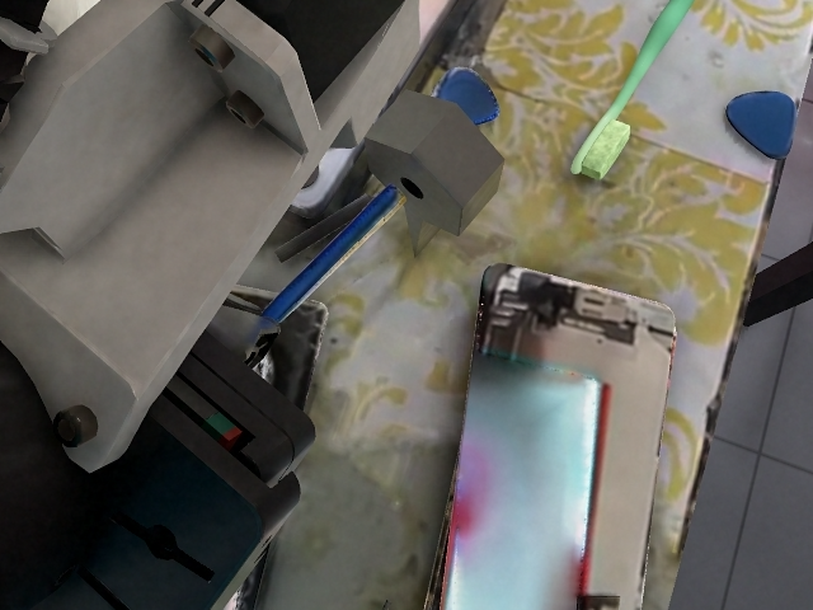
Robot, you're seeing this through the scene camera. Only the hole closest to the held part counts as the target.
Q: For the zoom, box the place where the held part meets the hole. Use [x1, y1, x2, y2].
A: [330, 140, 470, 280]
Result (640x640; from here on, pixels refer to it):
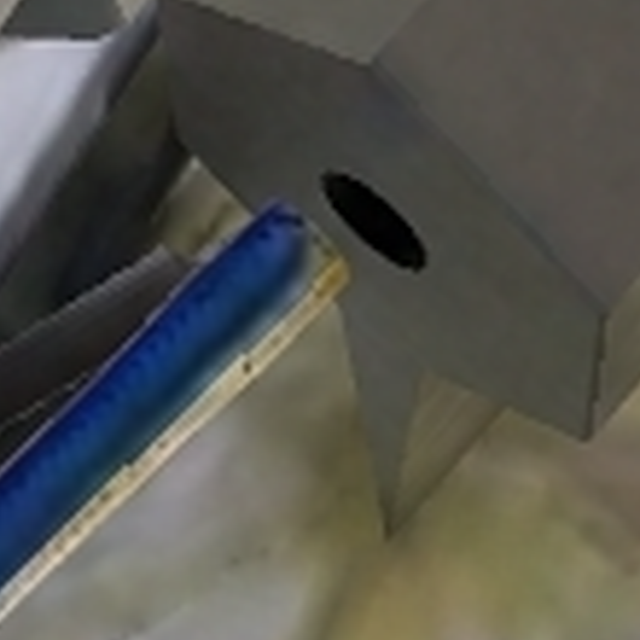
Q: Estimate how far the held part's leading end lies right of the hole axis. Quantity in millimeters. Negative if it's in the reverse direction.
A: -2.6
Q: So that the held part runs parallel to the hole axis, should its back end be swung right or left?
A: Right
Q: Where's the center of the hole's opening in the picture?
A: (374, 221)
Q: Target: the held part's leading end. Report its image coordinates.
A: (308, 242)
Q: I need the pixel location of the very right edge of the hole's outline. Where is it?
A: (425, 269)
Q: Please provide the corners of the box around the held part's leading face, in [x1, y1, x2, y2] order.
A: [267, 200, 348, 283]
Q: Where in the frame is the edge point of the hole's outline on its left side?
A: (322, 173)
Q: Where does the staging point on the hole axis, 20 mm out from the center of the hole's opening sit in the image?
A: (196, 420)
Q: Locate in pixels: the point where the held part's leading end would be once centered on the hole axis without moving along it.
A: (328, 272)
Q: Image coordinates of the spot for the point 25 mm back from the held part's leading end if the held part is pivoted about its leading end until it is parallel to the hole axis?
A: (80, 496)
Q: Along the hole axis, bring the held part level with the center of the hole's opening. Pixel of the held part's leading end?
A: (354, 190)
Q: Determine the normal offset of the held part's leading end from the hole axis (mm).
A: 3.2 mm
